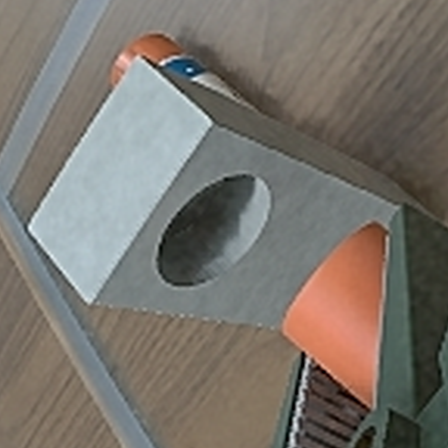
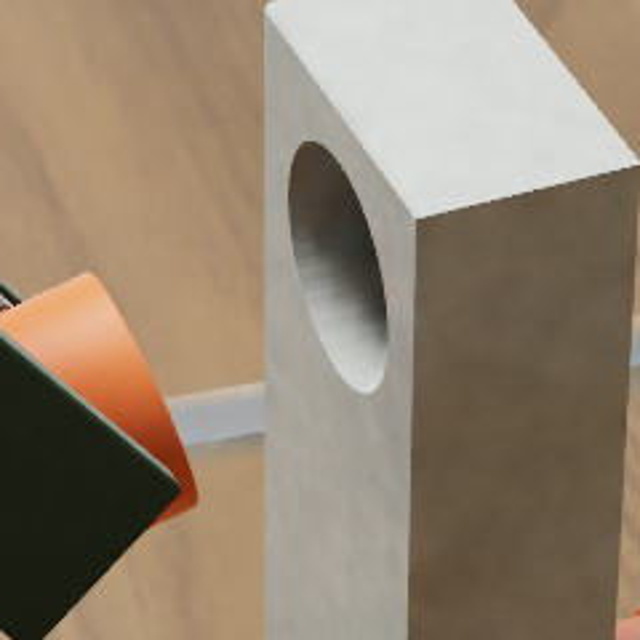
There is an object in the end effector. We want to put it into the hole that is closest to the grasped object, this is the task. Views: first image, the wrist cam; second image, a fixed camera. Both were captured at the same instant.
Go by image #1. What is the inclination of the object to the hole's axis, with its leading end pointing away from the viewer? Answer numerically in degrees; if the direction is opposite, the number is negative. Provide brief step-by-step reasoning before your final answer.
If it were straight, the object would be seen about 63° from end-on
It's seen about 78° from end-on
Its rear end leans 78 - 63 = 15° away from the viewer, so its leading end points toward the viewer
Answer: -15
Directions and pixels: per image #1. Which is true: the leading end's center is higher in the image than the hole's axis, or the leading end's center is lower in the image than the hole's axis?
higher
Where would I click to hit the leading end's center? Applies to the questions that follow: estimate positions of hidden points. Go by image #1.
x=331, y=278
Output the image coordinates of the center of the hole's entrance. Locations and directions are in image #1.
x=214, y=232
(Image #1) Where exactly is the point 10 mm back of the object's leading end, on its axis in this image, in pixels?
x=371, y=312
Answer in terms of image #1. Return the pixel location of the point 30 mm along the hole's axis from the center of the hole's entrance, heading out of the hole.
x=309, y=328
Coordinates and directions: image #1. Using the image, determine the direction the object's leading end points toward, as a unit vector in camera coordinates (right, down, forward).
[-0.75, -0.65, 0.16]
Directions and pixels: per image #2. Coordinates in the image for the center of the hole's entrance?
x=337, y=267
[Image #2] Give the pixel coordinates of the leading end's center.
x=143, y=389
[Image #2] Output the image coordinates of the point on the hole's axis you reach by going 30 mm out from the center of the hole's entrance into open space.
x=78, y=330
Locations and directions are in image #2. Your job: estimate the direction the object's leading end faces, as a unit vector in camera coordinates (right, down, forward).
[0.90, -0.42, 0.12]
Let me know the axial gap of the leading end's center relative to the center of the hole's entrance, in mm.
26.1 mm
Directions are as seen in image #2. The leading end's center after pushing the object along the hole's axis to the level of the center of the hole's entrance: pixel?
x=370, y=332
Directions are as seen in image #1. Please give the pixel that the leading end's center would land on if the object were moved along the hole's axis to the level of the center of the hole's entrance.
x=247, y=198
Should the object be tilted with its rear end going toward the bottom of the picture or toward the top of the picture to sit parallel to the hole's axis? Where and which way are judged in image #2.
up
